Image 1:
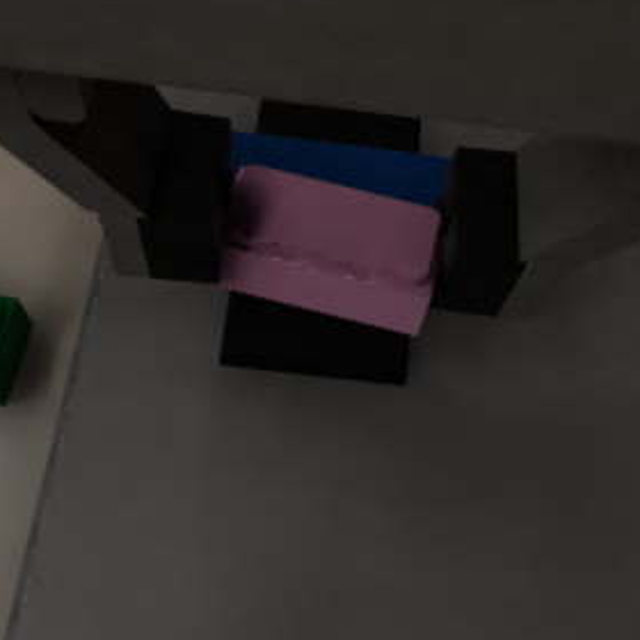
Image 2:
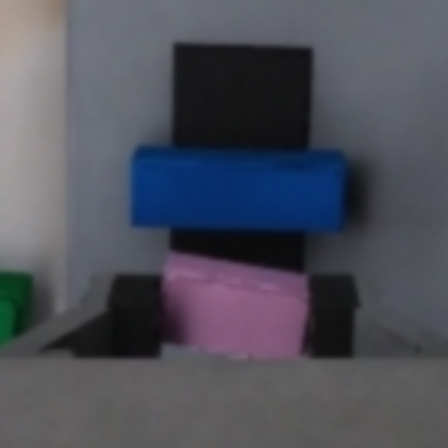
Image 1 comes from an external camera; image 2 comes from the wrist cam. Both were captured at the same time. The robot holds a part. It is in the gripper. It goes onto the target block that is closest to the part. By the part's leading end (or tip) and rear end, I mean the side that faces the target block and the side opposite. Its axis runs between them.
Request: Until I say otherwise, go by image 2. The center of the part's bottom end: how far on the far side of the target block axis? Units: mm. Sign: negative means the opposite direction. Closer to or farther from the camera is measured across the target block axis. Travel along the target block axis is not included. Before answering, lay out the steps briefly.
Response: Image 2: leading end at (235, 299), target block at (238, 199)
Image 1: leading end at (325, 270), target block at (336, 174)
Let g be the gap along the axis, d the offset away from image 2's camera, and s the offset to the right in image 2
s ≈ 0.5 mm
In image 2 it looks 21.3 mm out along the axis: 0.39 g + 0.92 d = 21.3
In image 1 it looks -14.3 mm out along the axis: 0.62 g - 0.78 d = -14.3
Solving: g = 4.0 mm, d = 21.5 mm
Answer: 21.5
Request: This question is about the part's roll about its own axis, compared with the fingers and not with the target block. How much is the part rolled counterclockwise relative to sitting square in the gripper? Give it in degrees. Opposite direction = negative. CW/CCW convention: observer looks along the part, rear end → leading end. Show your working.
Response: Across its leading end, its midline runs from (163, 286) to (306, 311)
Square in the fingers, that would run from (161, 298) to (307, 299)
So it's rolled about 10° clockwise
Answer: -10
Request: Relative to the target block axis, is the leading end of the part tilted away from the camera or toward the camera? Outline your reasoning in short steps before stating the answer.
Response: Leading end at (235, 299)
10 mm back along its center line: (234, 317)
If it were straight, that would be at (233, 323)
The difference has a component of 5.8 px toward the camera
At about 4.46 px/mm, that's 5.8 / 4.46 = 1.3 mm
Its rear end leans asin(1.3 / 10) = 7° that way, so its leading end points away from the camera
Answer: away
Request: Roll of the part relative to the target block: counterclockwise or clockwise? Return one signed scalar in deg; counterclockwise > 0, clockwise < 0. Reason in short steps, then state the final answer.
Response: Across its leading end, its midline runs from (163, 286) to (306, 311)
Matched to the target block, that would run from (161, 297) to (307, 300)
So it's rolled about 9° clockwise
Answer: -9
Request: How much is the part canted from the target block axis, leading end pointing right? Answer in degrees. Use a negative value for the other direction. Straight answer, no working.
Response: 0
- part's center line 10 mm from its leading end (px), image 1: (332, 226)
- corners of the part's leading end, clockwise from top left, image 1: (241, 209), (434, 256), (417, 336), (210, 284)
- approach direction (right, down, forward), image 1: [-0.07, 0.38, 0.92]
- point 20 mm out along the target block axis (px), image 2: (236, 239)
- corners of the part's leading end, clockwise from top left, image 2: (169, 251), (312, 276), (299, 346), (156, 322)
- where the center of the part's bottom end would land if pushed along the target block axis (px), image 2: (235, 290)
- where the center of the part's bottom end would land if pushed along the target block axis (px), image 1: (324, 283)
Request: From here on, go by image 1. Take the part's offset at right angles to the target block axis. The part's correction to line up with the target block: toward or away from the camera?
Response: Away
